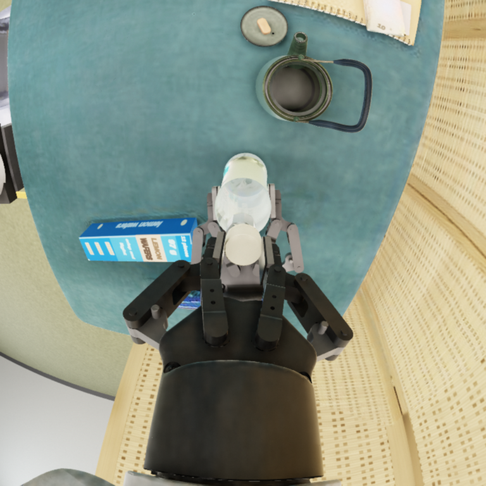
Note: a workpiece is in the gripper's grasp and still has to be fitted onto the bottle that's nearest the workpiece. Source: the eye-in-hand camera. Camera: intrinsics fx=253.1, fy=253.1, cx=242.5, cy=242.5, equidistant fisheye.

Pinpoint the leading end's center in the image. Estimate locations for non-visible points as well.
[243, 239]
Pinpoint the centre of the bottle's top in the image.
[240, 234]
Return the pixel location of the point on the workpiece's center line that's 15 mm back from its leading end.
[242, 248]
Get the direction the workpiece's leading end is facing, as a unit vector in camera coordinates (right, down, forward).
[0.02, -0.51, 0.86]
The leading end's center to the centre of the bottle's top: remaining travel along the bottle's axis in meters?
0.0026 m
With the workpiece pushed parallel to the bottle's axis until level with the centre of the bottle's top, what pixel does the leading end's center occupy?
[243, 237]
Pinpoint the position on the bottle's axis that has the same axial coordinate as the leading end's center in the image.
[240, 235]
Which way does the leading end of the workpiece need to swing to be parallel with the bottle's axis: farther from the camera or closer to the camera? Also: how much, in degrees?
Closer, 4.4°
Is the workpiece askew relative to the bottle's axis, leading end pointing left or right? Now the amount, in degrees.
Left, 0.5°
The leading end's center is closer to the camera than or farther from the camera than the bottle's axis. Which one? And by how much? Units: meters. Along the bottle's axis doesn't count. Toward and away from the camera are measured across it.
Farther, 0.0035 m
